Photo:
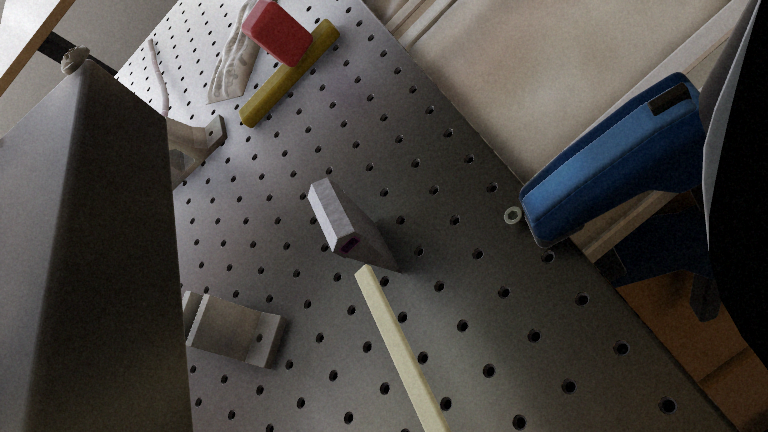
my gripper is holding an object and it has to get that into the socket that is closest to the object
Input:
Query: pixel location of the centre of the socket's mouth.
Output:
(349, 245)

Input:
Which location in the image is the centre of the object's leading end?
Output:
(362, 270)

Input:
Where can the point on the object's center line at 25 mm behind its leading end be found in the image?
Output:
(382, 312)

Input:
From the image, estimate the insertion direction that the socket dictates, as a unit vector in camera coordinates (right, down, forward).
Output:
[-0.37, -0.64, 0.68]

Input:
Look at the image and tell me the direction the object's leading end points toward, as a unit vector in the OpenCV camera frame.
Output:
[-0.35, -0.63, 0.69]

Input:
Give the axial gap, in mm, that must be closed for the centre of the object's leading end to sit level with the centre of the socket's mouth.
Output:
21.2 mm

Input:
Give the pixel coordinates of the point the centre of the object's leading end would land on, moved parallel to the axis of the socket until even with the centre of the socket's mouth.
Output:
(346, 238)

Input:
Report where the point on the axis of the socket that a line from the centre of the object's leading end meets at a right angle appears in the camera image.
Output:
(365, 276)

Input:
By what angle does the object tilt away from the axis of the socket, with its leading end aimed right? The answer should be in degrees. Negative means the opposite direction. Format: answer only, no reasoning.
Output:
+1

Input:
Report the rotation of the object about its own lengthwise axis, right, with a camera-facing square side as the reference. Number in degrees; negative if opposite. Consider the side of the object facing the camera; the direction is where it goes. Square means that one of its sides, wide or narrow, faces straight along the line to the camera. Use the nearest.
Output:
-27

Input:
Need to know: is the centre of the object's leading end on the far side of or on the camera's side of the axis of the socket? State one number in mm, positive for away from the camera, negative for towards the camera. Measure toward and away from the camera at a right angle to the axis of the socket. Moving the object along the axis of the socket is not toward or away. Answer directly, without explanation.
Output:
-5.2

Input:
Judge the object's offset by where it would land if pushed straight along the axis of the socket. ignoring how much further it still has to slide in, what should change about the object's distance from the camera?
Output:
make it farther
